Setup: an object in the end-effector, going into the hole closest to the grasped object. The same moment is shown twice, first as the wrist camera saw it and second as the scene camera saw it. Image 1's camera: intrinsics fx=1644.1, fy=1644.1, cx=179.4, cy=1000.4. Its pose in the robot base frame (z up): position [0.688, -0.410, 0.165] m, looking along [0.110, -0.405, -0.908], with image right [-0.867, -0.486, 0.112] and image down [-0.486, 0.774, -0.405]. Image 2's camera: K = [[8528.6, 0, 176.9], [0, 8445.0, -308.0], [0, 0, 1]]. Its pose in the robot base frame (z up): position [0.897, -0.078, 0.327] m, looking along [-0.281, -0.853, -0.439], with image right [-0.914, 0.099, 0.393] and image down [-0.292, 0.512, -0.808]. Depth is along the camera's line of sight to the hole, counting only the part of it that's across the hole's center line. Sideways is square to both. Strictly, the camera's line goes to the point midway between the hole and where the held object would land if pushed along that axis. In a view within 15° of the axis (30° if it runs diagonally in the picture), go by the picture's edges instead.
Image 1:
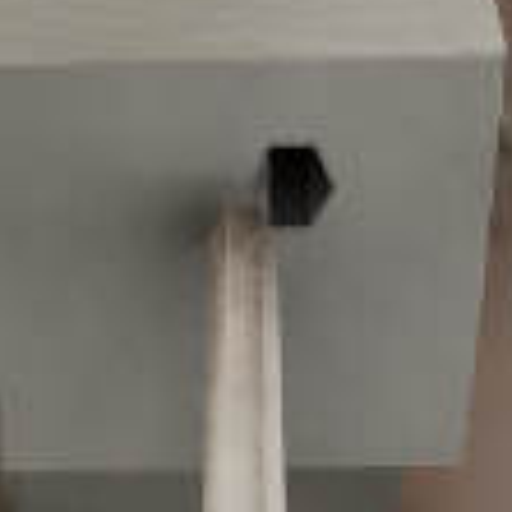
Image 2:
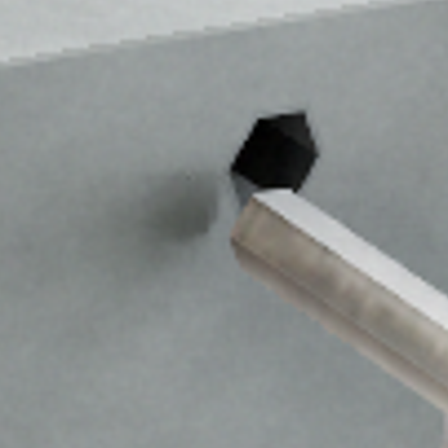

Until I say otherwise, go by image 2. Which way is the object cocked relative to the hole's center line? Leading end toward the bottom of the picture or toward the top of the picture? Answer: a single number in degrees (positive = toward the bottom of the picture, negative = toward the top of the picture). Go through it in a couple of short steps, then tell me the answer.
Leading end at [263, 228]
10 mm back along its center line: [357, 293]
If it were straight, that would be at [355, 289]
The difference has a component of 2.1 px toward the bottom of the picture
At about 15.98 px/mm, that's 2.1 / 15.98 = 0.1 mm
Its rear end leans asin(0.1 / 10) = 1° that way, so its leading end points toward the top of the picture
Answer: -1
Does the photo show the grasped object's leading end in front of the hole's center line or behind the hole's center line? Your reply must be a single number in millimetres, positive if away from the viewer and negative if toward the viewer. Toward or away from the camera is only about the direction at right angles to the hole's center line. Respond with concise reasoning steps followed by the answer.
Image 2: leading end at [263, 228], hole at [273, 163]
Image 1: leading end at [242, 236], hole at [291, 187]
Let g be the gap along the axis, d the offset away from image 2's camera, and s the offset downward in image 2
s ≈ 3.8 mm
In image 2 it looks 1.7 mm out along the axis: 0.69 g + 0.72 d = 1.7
In image 1 it looks -4.1 mm across the axis (right is positive): 0.81 d - 0.59 s = -4.1
Solving: g = 4.9 mm, d = -2.3 mm
Answer: -2.3
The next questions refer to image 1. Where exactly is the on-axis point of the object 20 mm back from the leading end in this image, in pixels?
[243, 361]
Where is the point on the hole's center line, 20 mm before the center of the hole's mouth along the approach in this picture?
[292, 299]
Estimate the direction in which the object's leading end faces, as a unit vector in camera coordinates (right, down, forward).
[0.02, -0.78, 0.63]
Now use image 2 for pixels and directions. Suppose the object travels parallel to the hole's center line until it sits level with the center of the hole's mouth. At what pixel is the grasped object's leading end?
[218, 198]
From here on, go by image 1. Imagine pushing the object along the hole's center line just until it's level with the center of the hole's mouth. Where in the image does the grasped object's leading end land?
[243, 210]
